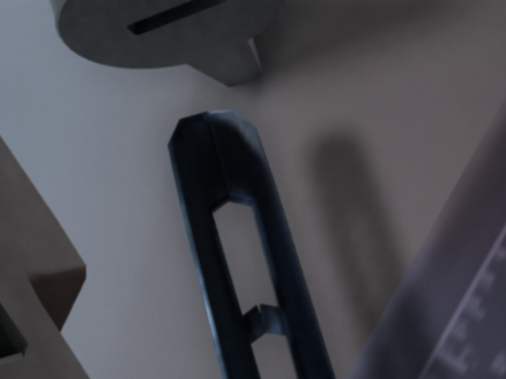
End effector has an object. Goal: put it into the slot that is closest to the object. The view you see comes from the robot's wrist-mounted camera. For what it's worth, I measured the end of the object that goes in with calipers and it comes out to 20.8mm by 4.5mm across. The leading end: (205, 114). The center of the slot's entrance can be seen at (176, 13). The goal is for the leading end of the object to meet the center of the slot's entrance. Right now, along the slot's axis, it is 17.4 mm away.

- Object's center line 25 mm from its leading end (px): (234, 217)
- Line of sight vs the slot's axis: 61 degrees
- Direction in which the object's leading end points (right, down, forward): [-0.29, -0.94, 0.19]
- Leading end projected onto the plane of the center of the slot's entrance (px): (186, 44)

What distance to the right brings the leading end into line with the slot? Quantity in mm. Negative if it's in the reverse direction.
0

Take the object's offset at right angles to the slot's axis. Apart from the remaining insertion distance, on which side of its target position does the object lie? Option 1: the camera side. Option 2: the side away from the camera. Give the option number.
2

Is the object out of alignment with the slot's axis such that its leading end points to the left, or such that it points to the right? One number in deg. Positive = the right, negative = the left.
0

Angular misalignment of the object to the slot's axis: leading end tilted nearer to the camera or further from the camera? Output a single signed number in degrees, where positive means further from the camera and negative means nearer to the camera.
+2

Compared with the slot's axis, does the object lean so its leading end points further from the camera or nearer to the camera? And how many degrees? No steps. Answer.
Further, 2 degrees

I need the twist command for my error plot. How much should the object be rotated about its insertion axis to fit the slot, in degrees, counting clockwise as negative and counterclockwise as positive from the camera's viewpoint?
25°

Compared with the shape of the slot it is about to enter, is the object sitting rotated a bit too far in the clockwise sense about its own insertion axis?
Yes
